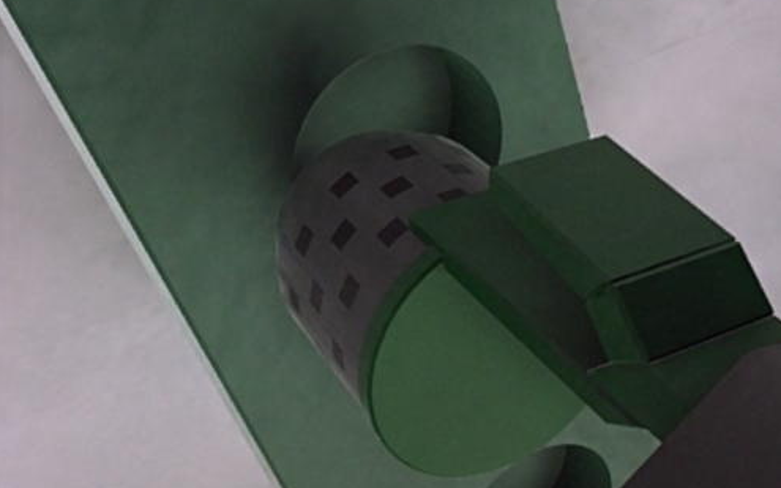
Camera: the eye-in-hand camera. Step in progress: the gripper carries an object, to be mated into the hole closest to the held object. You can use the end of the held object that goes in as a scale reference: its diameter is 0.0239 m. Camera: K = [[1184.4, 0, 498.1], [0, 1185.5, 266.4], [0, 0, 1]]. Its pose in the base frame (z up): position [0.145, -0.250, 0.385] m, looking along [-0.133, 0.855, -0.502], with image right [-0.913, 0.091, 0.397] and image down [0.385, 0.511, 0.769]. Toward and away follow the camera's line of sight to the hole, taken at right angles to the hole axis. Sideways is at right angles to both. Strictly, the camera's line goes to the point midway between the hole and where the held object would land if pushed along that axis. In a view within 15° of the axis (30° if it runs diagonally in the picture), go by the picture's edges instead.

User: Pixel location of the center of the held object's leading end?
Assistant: (368, 222)

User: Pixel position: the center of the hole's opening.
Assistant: (401, 158)

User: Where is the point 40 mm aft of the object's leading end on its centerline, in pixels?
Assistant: (584, 436)

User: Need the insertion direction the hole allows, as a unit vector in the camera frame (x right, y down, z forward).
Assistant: [-0.51, -0.44, 0.74]

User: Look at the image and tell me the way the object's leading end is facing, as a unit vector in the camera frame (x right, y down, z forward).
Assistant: [-0.50, -0.44, 0.75]

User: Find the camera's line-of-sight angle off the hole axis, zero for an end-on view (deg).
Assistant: 35.1 degrees

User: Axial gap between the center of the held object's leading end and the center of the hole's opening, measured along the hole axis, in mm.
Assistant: 10.7 mm

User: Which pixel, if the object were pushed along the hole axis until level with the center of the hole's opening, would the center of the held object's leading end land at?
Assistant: (326, 182)

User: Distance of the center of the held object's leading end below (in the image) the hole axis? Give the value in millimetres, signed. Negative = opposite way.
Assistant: 7.5

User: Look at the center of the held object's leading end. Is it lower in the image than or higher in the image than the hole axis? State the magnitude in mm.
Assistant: lower, 7.5 mm

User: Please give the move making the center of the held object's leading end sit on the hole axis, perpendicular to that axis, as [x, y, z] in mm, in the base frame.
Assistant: [-8.8, 2.3, -1.0]

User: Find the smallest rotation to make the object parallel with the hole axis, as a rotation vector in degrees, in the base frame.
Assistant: [0, -1, 0]

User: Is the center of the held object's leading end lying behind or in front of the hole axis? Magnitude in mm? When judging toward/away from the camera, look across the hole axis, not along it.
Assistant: in front, 5.3 mm

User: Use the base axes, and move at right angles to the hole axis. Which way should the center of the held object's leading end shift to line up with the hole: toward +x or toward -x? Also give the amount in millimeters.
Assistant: -x, 8.8 mm

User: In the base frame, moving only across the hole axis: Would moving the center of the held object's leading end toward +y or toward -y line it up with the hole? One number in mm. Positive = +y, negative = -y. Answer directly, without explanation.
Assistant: 2.3

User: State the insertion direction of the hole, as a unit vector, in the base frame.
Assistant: [0.20, 0.37, -0.91]
